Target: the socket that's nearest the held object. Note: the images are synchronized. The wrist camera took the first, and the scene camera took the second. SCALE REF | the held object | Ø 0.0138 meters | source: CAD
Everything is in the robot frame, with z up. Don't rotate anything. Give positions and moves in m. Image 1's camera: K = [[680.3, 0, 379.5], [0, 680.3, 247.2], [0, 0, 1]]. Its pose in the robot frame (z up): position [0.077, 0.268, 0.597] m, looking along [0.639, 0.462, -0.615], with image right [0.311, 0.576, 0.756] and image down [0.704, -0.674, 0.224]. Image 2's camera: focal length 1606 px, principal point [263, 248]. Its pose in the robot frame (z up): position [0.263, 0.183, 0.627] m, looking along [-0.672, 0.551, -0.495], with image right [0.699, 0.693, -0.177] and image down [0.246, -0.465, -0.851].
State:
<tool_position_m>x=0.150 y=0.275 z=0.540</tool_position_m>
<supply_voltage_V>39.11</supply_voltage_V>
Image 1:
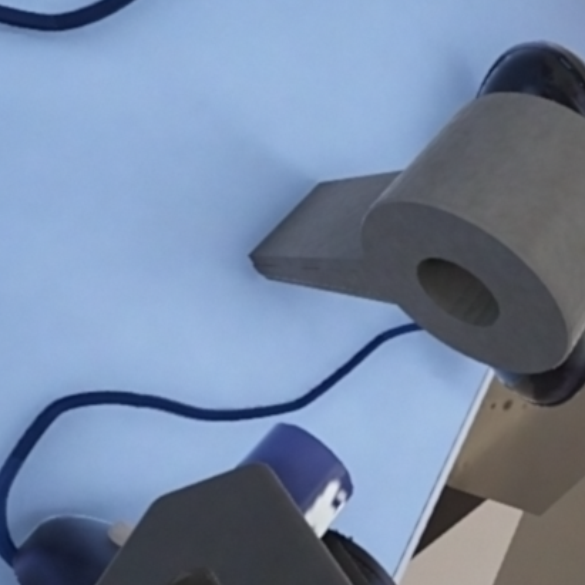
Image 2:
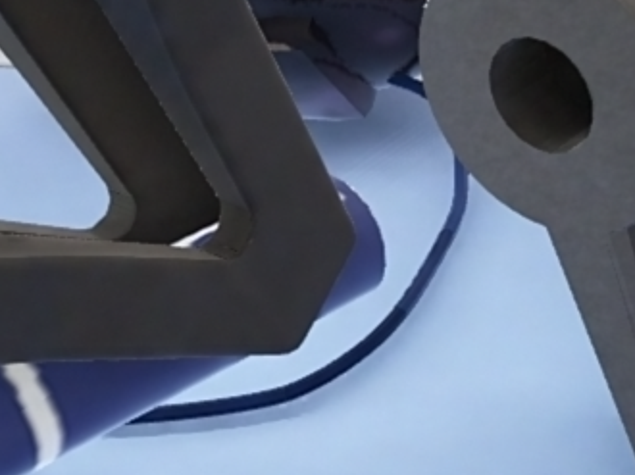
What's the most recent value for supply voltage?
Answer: 39.11 V
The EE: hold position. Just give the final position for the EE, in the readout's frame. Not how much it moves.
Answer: x=0.150 y=0.275 z=0.540
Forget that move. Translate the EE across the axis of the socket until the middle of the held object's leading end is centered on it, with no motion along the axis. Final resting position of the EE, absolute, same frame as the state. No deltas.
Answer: x=0.151 y=0.275 z=0.542
